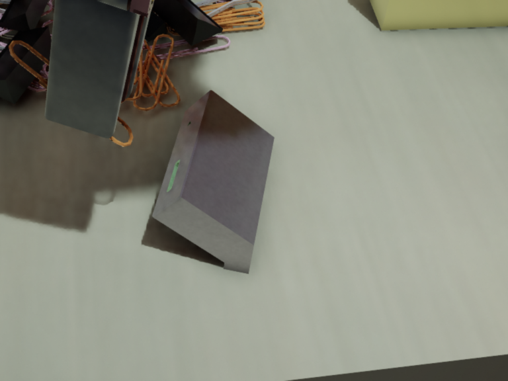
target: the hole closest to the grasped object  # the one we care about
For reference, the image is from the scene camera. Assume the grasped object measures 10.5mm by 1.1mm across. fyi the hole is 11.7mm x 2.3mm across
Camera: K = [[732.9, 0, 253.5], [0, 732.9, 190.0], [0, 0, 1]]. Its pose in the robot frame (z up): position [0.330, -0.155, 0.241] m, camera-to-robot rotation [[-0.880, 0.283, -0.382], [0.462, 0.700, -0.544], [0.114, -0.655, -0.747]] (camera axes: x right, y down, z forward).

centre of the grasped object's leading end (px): [131, 141]
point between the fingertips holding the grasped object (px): [90, 96]
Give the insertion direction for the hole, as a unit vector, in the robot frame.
[-0.67, 0.48, -0.57]
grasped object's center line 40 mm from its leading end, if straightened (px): [23, 68]
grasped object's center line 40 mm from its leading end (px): [29, 60]
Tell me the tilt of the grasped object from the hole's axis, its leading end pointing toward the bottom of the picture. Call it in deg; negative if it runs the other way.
4
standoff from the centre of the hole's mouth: 18.3 mm
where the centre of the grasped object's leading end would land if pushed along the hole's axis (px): [176, 172]
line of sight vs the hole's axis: 71°
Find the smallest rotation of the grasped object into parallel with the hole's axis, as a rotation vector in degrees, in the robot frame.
[1, 4, 2]
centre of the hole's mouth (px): [173, 175]
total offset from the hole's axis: 1.6 mm
